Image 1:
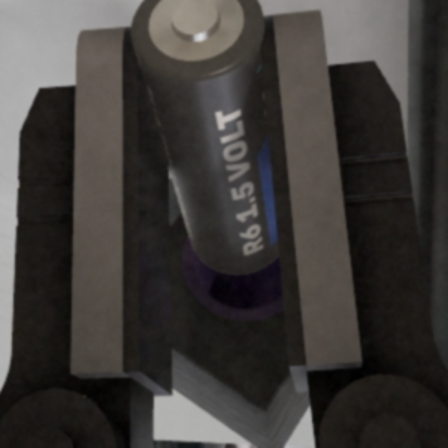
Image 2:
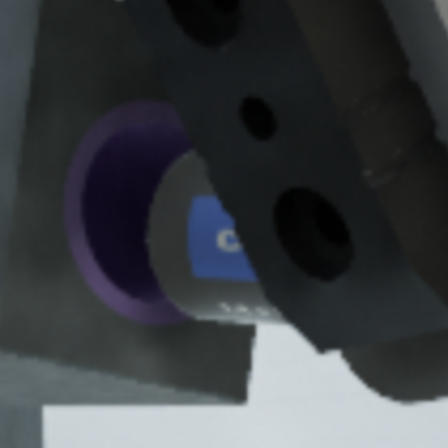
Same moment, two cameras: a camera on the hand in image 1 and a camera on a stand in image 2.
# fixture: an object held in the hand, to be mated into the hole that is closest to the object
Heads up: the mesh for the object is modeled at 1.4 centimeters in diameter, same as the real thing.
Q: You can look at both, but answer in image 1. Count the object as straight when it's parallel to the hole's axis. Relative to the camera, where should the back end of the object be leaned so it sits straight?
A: Toward the camera
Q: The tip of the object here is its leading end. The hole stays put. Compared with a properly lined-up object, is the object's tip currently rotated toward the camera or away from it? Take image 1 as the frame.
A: The tip is rotated 6.3° toward the camera.
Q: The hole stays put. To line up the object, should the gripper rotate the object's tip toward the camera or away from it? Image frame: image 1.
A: Rotate the tip 6.3° away from the camera.
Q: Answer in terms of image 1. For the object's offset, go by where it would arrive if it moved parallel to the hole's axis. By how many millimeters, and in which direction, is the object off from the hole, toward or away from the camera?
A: 2.4 mm away from the camera
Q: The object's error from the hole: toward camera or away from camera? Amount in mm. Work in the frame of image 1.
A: Away from camera, 2.4 mm.
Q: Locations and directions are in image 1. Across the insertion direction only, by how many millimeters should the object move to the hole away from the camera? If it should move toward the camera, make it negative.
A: -2.4 mm
